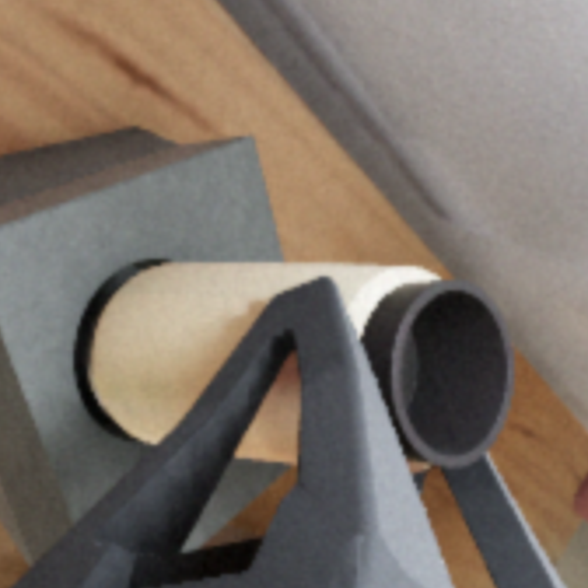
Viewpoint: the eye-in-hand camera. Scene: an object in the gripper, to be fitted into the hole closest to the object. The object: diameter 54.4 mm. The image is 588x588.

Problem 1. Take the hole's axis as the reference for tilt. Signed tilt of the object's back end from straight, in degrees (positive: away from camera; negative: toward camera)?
-11°

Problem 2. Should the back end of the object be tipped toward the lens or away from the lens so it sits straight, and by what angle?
Away from the lens, 11°

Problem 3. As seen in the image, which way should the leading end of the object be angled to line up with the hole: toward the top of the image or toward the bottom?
top

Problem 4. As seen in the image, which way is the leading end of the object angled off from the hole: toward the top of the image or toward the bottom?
bottom

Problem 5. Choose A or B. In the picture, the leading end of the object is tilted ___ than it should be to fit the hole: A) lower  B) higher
A
